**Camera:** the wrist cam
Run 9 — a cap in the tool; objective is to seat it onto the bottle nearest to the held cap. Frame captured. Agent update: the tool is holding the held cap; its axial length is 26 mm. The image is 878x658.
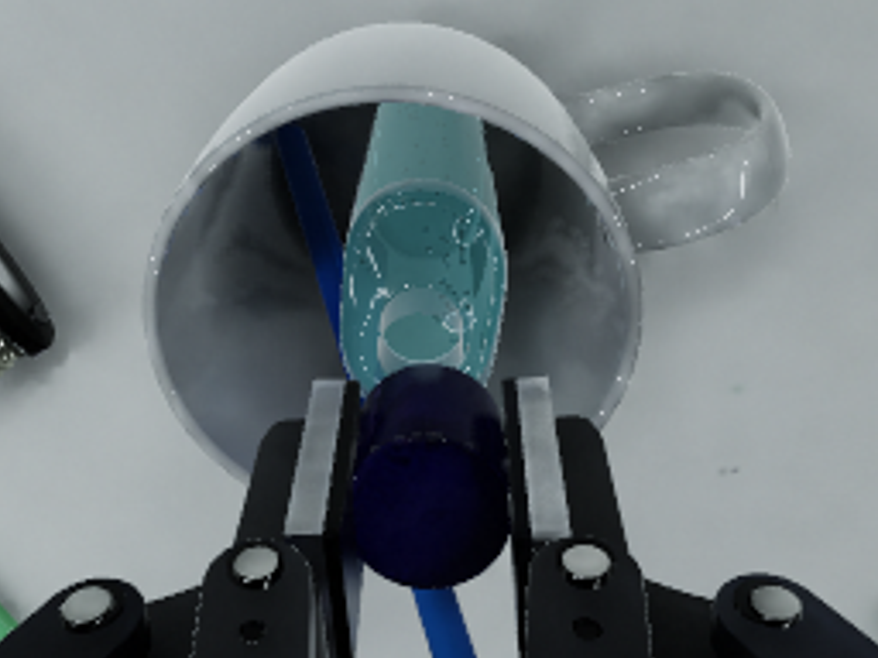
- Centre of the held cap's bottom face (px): (429, 429)
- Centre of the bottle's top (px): (423, 326)
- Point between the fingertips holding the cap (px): (428, 441)
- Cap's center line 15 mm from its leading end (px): (427, 475)
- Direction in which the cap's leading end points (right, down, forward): [0.09, -0.27, 0.96]
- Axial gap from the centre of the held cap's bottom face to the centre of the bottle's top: 34.2 mm
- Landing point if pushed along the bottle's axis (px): (432, 329)
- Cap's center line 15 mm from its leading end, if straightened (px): (428, 486)
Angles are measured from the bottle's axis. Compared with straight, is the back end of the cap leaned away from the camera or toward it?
Toward the camera
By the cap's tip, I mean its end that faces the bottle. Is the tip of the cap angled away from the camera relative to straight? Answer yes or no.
yes
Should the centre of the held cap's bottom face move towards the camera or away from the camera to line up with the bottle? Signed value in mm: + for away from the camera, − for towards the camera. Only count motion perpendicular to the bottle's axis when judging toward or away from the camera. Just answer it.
-0.5
